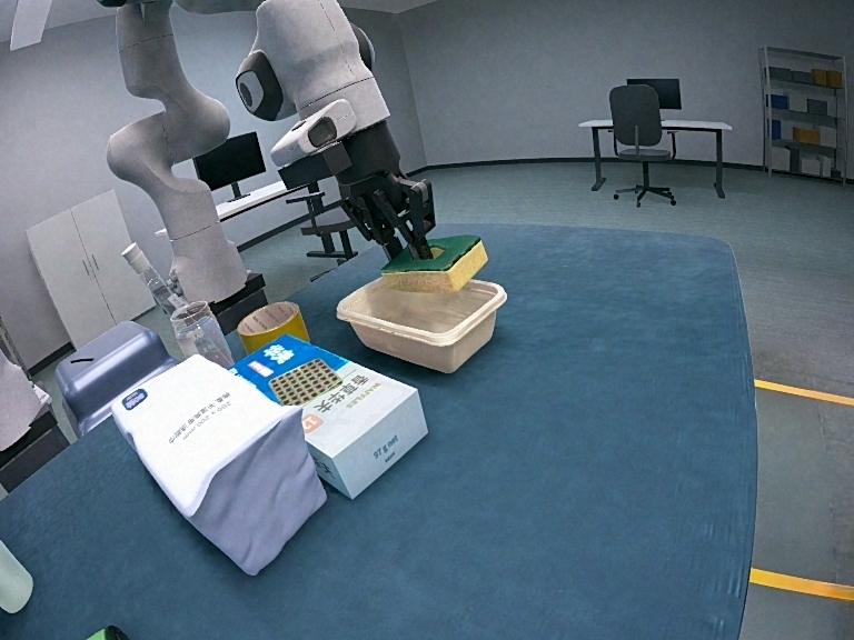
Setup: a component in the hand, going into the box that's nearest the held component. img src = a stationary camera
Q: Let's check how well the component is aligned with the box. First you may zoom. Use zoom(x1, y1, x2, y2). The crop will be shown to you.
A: zoom(240, 120, 610, 490)
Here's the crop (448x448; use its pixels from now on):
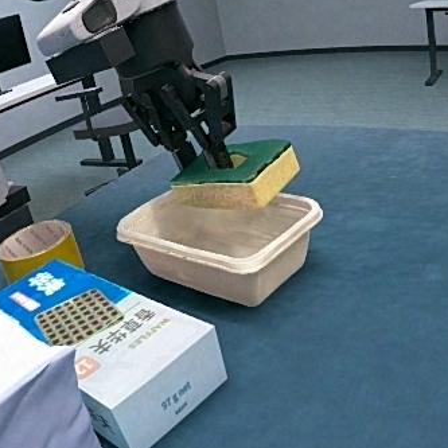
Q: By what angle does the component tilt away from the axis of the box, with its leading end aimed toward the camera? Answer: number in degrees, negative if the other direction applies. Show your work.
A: If it were straight, the component would be seen about 68° from end-on
It's seen about 65° from end-on
Its top leans 68 - 65 = 3° toward the camera, so its leading end points away from the camera
=> -3
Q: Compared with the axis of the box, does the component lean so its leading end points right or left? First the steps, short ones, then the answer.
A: Leading end at (236, 187)
20 mm back along its center line: (228, 169)
If it were straight, that would be at (232, 168)
The difference has a component of 4.3 px left
At about 1.06 px/mm, that's 4.3 / 1.06 = 4.1 mm
Its top leans asin(4.1 / 20) = 12° that way, so its leading end points right
=> right
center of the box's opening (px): (212, 215)
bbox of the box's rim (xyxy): [114, 183, 320, 263]
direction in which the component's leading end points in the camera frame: [0.37, 0.78, 0.50]
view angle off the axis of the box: 66°
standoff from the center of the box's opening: 17.0 mm
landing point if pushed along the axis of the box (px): (239, 203)
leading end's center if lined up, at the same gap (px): (209, 199)
